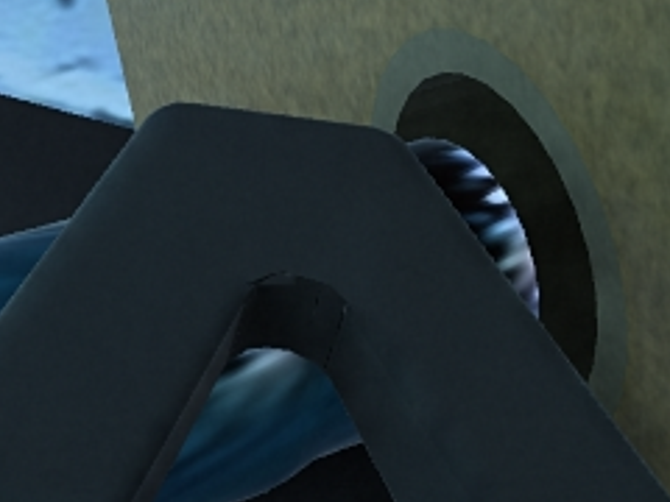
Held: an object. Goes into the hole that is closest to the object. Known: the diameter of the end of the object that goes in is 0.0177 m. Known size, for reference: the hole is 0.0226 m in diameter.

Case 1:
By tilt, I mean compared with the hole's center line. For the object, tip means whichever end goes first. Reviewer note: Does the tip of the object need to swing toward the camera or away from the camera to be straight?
The tip needs to swing 3° toward the camera.
